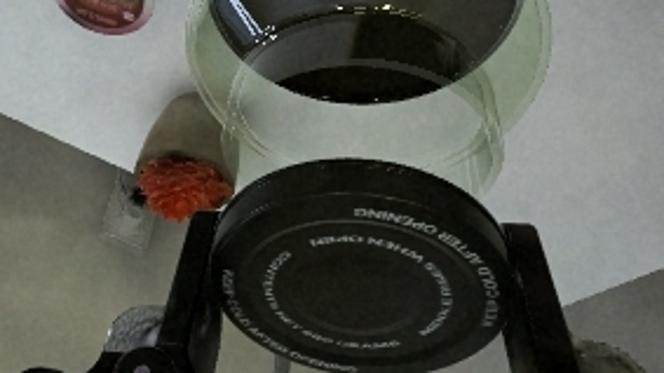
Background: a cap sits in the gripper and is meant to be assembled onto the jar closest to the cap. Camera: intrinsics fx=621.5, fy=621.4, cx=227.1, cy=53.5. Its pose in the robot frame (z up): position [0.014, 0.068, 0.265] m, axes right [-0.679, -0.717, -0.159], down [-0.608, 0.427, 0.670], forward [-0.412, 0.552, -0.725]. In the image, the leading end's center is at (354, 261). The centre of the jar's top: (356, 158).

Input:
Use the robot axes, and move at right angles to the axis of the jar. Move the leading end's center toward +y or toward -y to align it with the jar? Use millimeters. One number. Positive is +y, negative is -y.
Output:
-15
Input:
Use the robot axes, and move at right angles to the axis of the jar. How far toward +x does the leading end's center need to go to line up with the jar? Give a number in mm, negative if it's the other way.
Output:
20
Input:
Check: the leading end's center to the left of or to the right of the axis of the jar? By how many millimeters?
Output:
0 mm
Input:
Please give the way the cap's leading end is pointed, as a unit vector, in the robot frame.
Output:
[-0.10, 0.09, -0.99]
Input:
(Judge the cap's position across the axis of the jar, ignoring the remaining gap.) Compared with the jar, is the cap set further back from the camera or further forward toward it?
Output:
Further back
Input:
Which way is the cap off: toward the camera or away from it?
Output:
Away from the camera, 25 mm.
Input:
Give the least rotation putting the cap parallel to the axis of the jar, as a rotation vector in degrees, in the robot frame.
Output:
[-5, -6, 0]
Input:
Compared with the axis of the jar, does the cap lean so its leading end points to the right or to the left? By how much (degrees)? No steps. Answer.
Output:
1 deg left
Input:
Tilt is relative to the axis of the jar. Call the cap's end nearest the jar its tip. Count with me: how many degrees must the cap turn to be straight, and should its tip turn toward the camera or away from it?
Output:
7 degrees, toward the camera.
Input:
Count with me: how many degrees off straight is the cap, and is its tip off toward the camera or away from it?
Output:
7 degrees, away from the camera.
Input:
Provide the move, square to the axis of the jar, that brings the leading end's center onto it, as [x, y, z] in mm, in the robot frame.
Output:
[20.5, -14.9, 0.0]
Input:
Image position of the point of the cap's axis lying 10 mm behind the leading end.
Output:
(354, 299)
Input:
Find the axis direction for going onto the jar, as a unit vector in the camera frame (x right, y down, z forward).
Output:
[0.16, -0.67, 0.73]
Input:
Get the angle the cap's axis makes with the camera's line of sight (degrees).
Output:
53
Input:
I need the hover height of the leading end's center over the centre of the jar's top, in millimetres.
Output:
10
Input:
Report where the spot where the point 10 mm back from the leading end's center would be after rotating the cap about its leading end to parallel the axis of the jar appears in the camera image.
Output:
(354, 302)
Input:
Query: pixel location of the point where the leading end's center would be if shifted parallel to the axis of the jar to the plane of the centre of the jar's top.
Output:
(355, 223)
